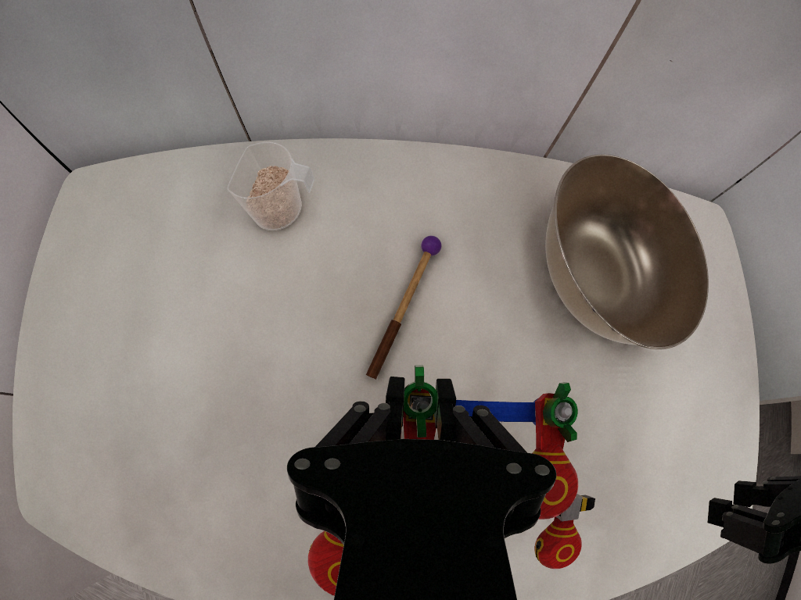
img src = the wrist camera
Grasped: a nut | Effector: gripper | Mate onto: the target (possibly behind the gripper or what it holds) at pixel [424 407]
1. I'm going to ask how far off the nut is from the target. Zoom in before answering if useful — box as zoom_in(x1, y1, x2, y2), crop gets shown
zoom_in(360, 350, 460, 450)
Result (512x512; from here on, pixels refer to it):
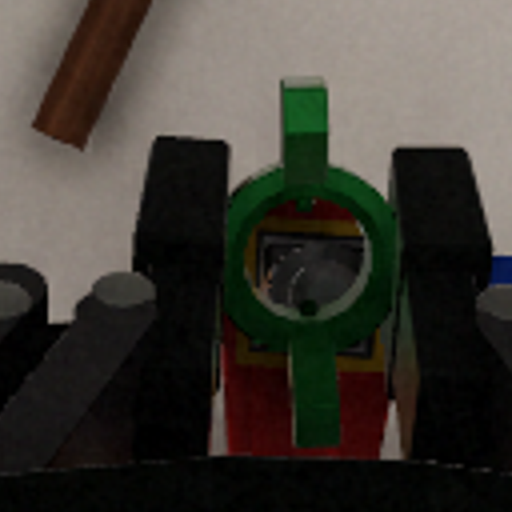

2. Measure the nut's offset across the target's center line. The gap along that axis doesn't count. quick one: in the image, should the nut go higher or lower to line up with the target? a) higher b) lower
b

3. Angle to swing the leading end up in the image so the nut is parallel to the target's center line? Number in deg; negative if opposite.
-5

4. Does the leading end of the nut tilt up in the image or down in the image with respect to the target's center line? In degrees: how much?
up, 5 degrees

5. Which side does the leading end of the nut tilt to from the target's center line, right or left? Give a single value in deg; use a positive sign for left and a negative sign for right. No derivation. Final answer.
-4

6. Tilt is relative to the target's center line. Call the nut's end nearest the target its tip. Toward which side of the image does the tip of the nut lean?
Right
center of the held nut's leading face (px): [303, 249]
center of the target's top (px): [329, 296]
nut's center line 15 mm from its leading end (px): [310, 266]
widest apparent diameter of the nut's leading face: 186 px
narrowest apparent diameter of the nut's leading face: 181 px
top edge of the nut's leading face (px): [303, 157]
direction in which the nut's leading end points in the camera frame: [0.01, 0.18, 0.98]
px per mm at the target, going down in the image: 10.1

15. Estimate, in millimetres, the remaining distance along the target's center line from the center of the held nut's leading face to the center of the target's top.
Hard to tell from nearly end-on: probably 0 to 7 mm. A side view would settle it.
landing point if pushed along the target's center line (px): [302, 249]
